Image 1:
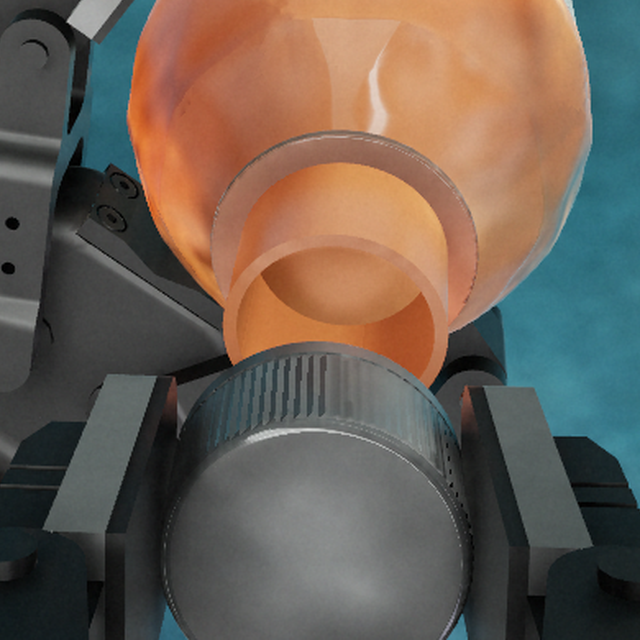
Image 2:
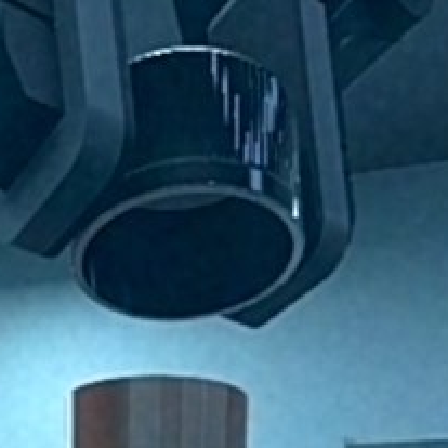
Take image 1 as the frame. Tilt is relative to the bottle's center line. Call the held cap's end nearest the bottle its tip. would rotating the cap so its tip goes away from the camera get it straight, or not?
no
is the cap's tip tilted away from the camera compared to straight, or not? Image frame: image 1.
yes
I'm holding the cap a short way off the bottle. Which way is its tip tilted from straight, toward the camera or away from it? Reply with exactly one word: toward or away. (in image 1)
away
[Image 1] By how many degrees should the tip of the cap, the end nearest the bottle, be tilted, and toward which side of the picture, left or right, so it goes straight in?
2.4° to the right
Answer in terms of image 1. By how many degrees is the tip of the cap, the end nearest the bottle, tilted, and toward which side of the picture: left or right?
2.4° to the left
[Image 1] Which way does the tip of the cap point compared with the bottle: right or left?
Left
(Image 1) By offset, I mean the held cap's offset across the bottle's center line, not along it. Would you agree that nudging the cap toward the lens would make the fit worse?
No
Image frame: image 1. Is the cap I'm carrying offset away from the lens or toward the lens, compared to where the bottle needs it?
It's offset away from the lens.
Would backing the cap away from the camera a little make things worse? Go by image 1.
Yes
